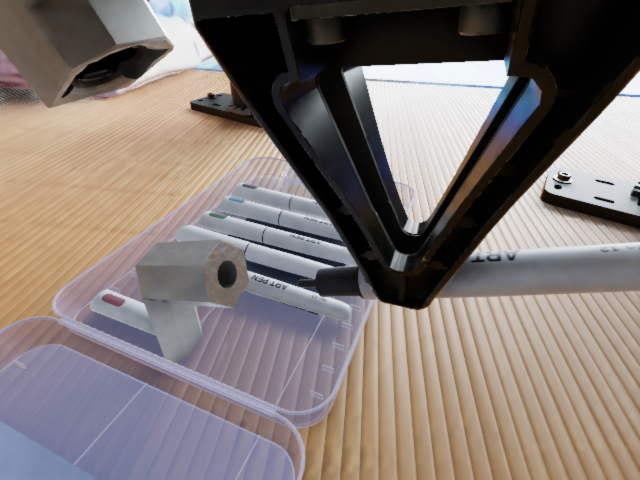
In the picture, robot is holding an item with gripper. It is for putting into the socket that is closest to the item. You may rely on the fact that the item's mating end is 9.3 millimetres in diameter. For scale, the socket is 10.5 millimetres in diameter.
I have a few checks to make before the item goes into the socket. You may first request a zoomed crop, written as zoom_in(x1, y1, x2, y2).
zoom_in(180, 160, 380, 360)
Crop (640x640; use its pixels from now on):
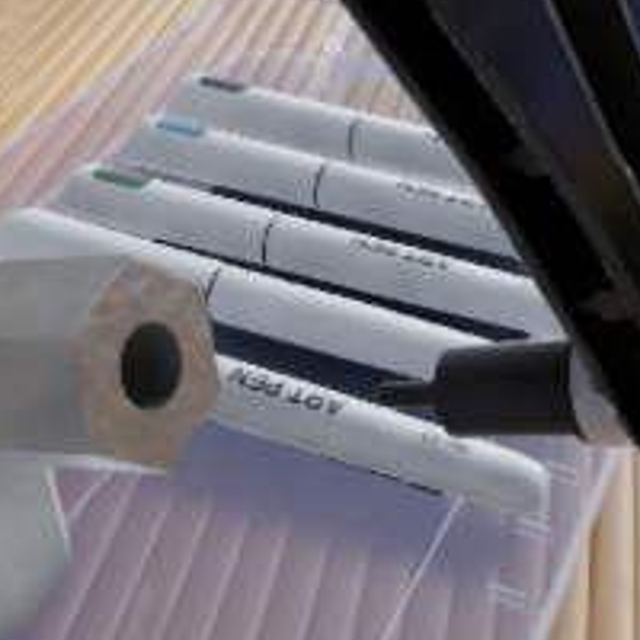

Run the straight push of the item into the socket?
No. Tilt the item's tail end 4° toward the bottom of the picture and 3° further from the camera, pivoting on its leading end. Shift the item 3 mm toward the top of the picture and 1 mm further from the camera. Then guide it straight in.

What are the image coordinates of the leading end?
[378, 395]

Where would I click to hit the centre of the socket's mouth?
[151, 366]

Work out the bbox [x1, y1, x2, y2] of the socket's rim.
[120, 321, 181, 410]

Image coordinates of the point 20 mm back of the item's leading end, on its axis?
[552, 385]

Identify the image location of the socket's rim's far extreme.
[182, 366]

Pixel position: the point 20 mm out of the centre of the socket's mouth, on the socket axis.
[291, 367]

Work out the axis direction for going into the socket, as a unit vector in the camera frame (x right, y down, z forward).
[-0.88, 0.04, 0.47]

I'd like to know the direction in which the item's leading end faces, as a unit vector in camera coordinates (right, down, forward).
[-0.86, 0.11, 0.51]

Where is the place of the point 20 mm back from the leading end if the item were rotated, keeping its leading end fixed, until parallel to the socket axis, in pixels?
[557, 400]

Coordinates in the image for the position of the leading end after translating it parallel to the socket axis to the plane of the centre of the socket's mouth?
[144, 390]
